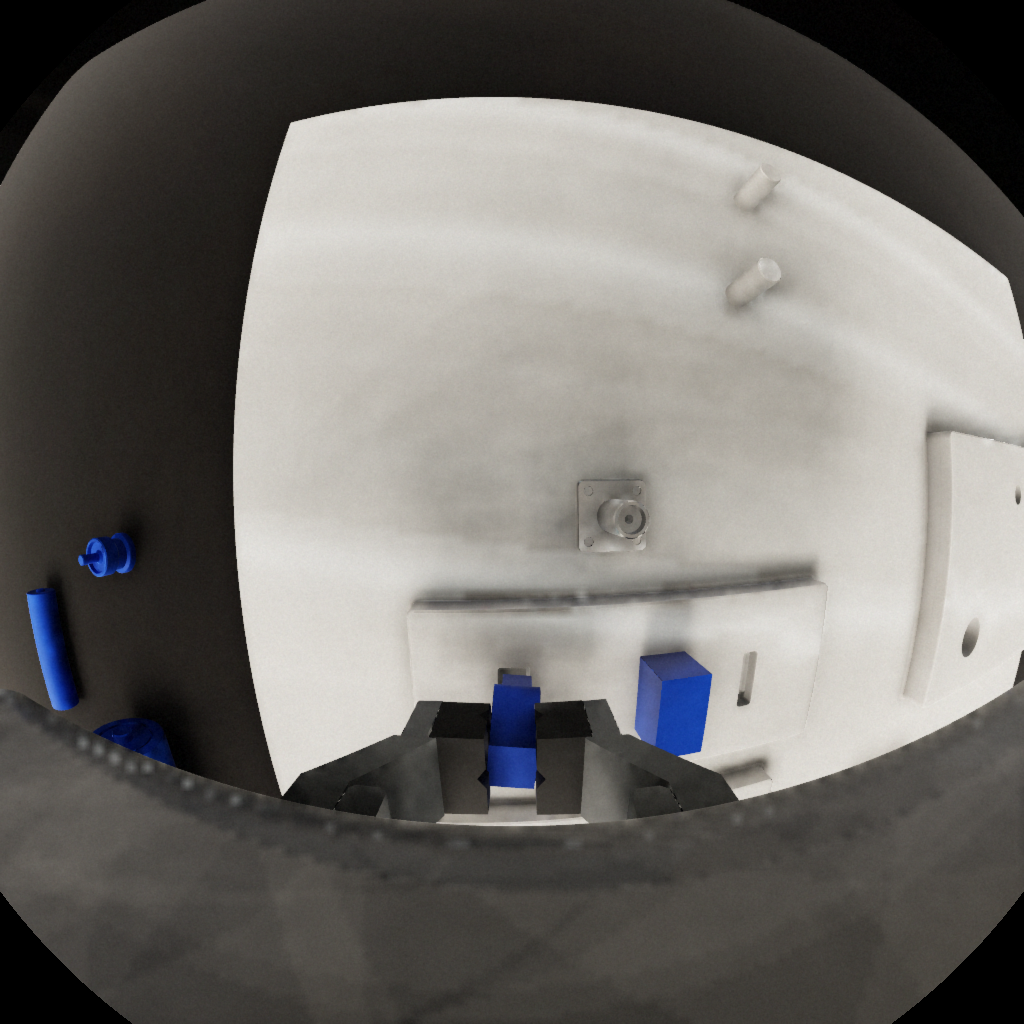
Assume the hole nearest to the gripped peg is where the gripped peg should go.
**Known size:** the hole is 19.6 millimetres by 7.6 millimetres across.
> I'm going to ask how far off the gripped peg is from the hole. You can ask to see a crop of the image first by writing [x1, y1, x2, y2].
[410, 660, 590, 840]
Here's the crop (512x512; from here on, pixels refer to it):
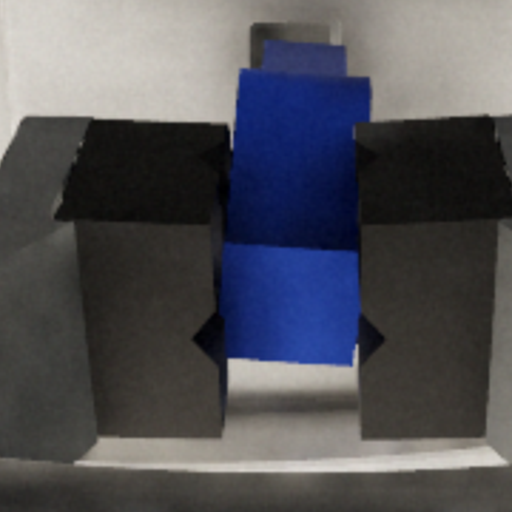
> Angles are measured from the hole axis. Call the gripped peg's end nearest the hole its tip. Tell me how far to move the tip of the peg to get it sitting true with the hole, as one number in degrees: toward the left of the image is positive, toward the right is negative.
4°
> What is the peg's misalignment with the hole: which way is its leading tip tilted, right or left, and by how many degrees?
Right, 4 degrees
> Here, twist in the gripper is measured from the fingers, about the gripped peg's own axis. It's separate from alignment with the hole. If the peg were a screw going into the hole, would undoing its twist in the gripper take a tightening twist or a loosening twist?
It would take a loosening twist of 5 degrees.
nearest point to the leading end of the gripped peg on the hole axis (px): (298, 139)
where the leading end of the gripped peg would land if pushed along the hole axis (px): (295, 125)
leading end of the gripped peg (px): (296, 140)
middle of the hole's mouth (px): (296, 123)
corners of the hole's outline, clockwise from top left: (248, 23), (339, 20), (341, 215), (255, 219)
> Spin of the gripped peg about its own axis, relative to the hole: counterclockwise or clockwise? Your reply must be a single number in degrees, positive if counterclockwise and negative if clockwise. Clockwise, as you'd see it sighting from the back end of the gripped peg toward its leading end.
-5
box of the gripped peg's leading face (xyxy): [250, 39, 346, 233]
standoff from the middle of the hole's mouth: 3 mm
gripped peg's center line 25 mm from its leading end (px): (290, 305)
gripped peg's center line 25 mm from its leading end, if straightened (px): (315, 311)
